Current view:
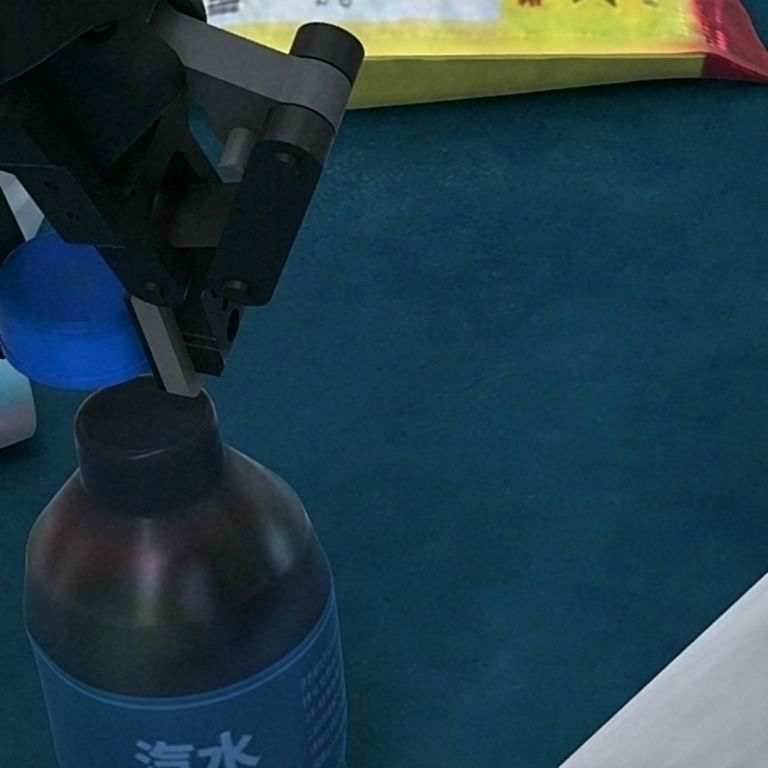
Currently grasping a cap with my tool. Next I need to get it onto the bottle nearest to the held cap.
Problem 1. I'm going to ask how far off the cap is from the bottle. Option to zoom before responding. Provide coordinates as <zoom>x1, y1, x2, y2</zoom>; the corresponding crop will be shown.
<zoom>0, 180, 390, 570</zoom>
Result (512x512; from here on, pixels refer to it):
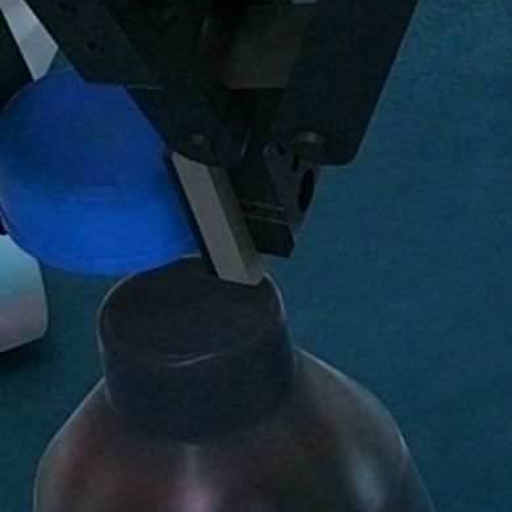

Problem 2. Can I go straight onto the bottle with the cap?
No. Tilt the cap's tail end 4 deg left and 2 deg to the far side, pivoting on its bottom. Move the cap 8 mm right and 7 mm to the near side. Then guide it straight on.
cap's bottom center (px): (116, 203)
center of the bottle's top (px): (187, 304)
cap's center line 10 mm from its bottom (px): (111, 149)
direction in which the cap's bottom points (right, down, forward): [0.02, 0.78, 0.63]
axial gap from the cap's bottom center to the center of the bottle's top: 15 mm
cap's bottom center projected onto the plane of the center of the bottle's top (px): (132, 284)
